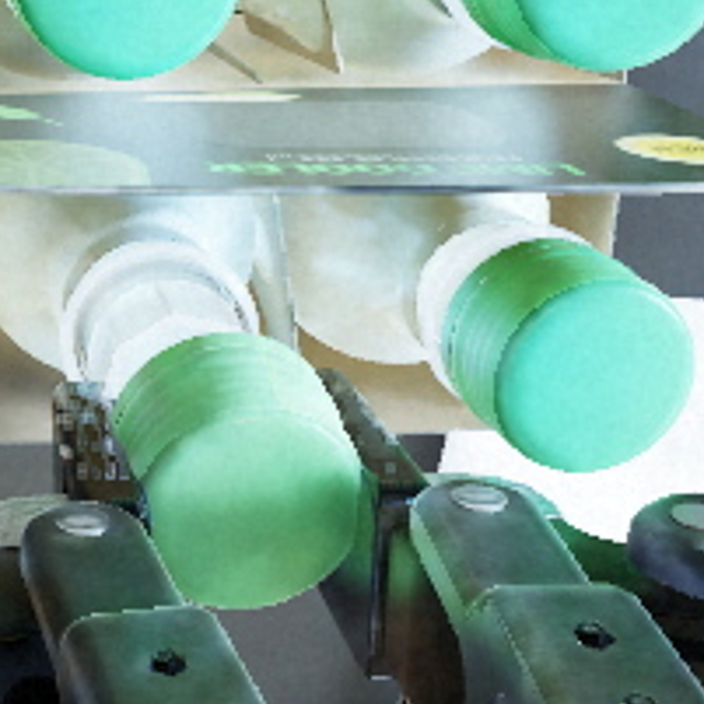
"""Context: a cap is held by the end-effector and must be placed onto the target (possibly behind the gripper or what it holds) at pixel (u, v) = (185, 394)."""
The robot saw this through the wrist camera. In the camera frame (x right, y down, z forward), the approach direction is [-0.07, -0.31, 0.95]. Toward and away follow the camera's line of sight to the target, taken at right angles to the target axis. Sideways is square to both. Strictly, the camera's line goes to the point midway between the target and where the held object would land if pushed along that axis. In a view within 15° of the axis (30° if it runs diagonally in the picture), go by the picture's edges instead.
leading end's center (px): (218, 431)
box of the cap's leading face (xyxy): [107, 330, 328, 526]
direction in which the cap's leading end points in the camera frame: [-0.07, -0.41, 0.91]
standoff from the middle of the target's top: 6 mm
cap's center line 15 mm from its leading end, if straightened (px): (247, 489)
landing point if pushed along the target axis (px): (208, 410)
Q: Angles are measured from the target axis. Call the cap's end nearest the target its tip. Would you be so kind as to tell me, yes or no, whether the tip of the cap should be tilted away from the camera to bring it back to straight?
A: Yes
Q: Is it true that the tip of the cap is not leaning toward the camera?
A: No
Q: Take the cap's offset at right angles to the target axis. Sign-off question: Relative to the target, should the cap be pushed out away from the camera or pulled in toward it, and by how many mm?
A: In toward the camera, 3 mm
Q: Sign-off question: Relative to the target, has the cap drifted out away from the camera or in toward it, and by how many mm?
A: Out away from the camera, 3 mm
